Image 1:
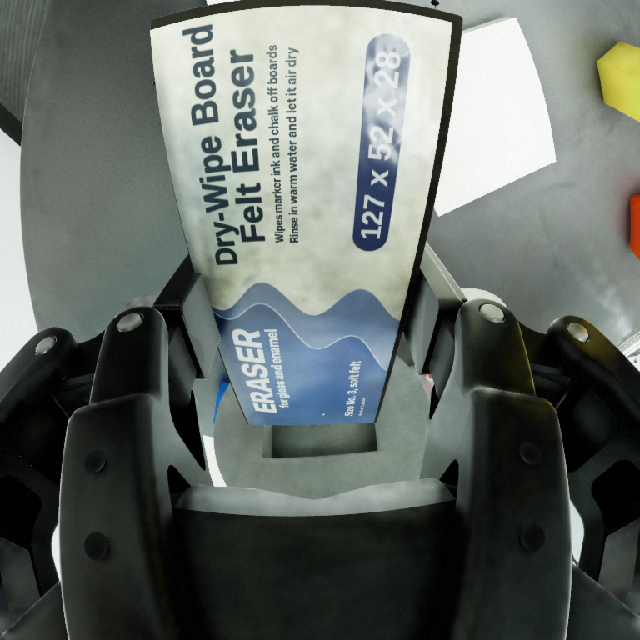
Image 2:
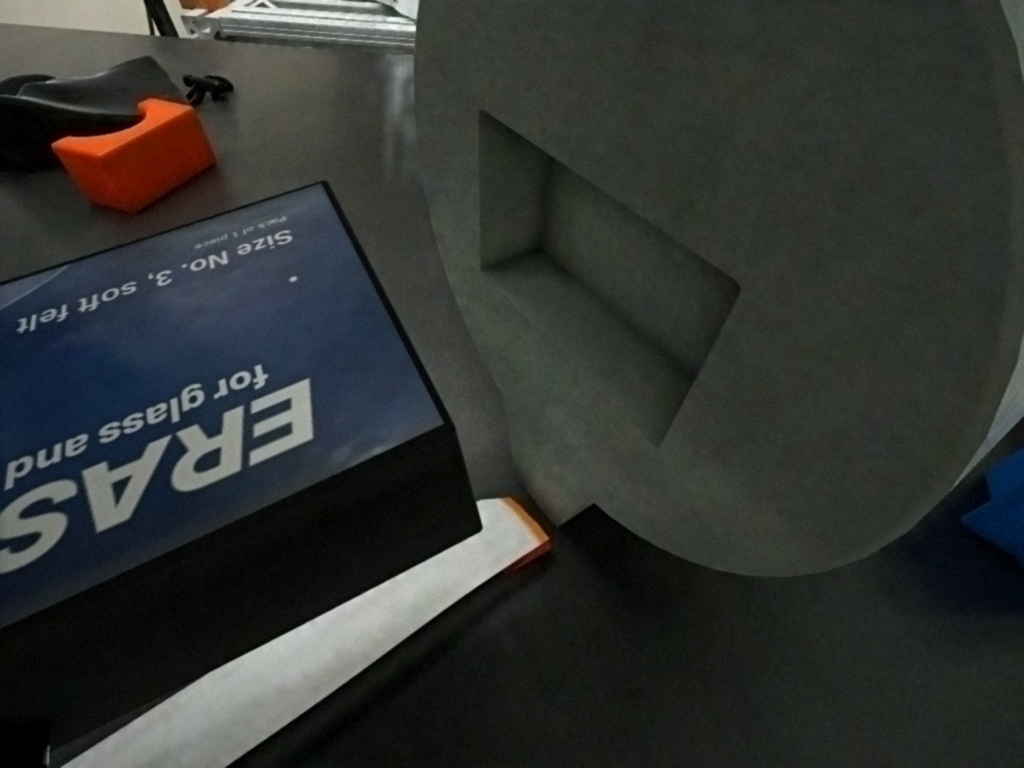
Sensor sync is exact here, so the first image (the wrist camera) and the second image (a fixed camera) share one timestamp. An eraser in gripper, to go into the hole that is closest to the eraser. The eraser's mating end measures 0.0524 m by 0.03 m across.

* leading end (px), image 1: [312, 394]
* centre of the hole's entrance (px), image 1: [319, 422]
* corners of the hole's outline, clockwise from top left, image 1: [265, 394], [372, 385], [381, 450], [262, 458]
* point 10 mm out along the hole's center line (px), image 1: [317, 415]
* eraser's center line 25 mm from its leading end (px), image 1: [311, 357]
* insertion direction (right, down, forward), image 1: [0.11, 0.63, 0.77]
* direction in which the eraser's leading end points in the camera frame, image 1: [-0.01, 0.71, 0.71]
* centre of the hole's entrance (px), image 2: [567, 275]
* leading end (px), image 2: [403, 348]
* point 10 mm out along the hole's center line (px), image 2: [519, 295]
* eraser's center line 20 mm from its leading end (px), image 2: [270, 401]
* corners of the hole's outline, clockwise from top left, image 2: [477, 104], [743, 285], [659, 451], [480, 271]
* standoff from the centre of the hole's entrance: 31.1 mm
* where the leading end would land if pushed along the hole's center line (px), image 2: [565, 279]
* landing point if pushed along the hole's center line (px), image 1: [320, 420]
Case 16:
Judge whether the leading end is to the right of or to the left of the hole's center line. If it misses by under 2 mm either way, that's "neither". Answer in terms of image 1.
neither
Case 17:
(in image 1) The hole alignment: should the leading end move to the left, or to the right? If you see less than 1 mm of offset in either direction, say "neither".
neither
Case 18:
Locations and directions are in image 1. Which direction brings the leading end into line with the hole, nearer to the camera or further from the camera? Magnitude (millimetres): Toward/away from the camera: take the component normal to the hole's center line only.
1.0 mm nearer
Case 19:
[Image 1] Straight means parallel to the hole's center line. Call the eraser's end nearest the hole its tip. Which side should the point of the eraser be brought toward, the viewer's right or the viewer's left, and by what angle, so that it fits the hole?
The viewer's right, 8°
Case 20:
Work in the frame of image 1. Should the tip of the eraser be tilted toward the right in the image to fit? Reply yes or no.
yes
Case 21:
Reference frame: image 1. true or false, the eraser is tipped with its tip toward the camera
true
